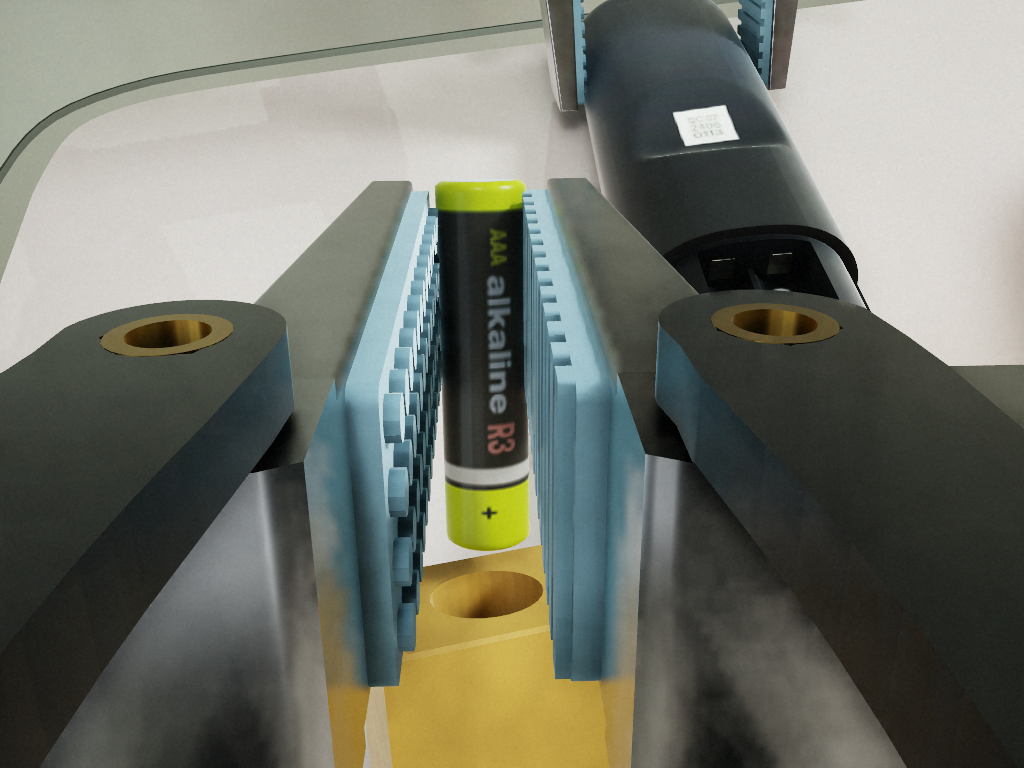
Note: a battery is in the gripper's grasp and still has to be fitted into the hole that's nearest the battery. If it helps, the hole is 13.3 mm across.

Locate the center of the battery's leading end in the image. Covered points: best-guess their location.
(488, 544)

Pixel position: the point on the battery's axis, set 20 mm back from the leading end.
(484, 388)

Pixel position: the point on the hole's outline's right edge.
(543, 588)

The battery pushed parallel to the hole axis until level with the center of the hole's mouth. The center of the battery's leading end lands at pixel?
(490, 567)

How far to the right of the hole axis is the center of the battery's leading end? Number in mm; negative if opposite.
0.7

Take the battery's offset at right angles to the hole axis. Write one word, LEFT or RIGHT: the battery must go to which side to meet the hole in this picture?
LEFT

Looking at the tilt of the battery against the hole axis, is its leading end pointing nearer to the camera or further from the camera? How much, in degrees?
2.5° further

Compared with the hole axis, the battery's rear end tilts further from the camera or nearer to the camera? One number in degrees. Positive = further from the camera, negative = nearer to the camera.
-2.5

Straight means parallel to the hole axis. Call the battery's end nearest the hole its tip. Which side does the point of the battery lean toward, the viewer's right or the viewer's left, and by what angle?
The viewer's left, 3.3°

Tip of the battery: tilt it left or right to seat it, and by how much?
Right by 3.3°

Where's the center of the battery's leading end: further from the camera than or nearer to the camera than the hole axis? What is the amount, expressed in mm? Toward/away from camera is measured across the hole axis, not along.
7.6 mm further

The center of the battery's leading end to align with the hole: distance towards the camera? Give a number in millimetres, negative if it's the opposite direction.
7.6
